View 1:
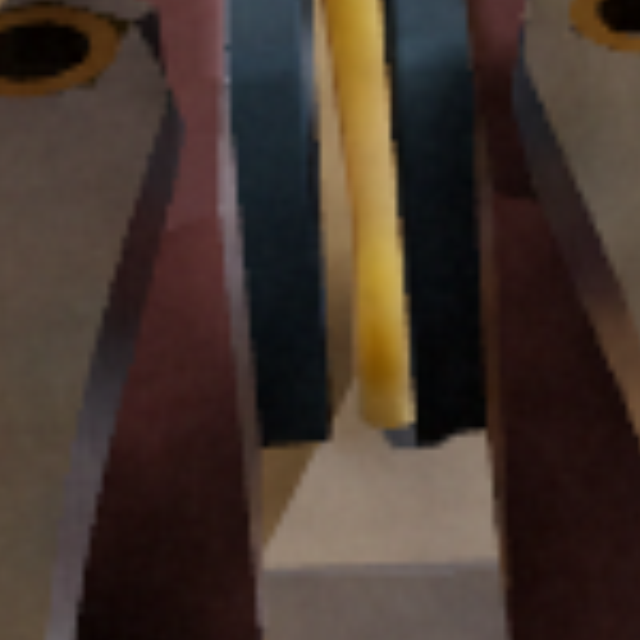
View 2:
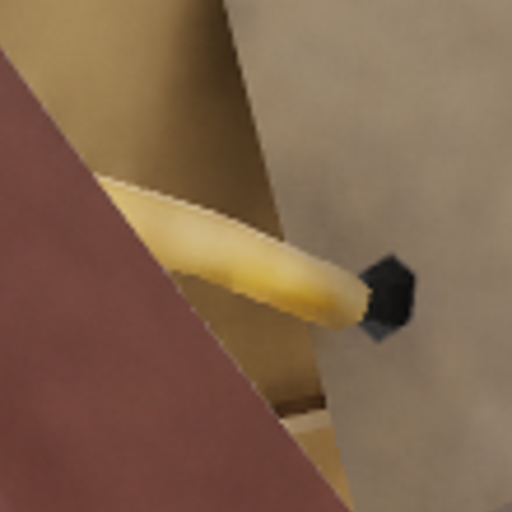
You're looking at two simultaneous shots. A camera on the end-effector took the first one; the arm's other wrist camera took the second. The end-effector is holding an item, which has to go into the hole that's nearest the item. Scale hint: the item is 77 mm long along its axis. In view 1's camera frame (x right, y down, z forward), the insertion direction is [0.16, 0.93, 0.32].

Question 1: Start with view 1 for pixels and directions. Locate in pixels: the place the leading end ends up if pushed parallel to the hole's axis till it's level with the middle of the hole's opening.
[387, 424]
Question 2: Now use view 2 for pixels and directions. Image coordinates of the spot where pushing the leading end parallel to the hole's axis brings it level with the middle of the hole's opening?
[350, 304]
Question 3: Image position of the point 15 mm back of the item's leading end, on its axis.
[192, 241]
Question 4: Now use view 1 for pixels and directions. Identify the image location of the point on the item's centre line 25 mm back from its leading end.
[370, 53]
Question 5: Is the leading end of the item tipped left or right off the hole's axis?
left
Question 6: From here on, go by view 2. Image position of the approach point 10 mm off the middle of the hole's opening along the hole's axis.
[271, 273]
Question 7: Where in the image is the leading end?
[347, 303]
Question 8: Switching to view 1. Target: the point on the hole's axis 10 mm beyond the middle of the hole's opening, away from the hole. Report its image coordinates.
[396, 288]
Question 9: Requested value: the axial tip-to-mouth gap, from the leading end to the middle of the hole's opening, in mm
0.4 mm
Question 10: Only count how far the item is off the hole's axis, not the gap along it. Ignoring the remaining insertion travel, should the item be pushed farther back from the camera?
No.
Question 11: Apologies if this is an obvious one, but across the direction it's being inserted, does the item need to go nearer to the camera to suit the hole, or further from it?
nearer
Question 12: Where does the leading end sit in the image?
[386, 419]
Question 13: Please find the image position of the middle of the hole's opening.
[424, 429]
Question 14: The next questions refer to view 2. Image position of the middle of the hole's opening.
[384, 297]
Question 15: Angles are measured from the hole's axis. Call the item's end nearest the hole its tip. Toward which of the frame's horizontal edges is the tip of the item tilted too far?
Toward the bottom edge
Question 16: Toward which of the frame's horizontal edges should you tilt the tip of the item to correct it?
Toward the top edge
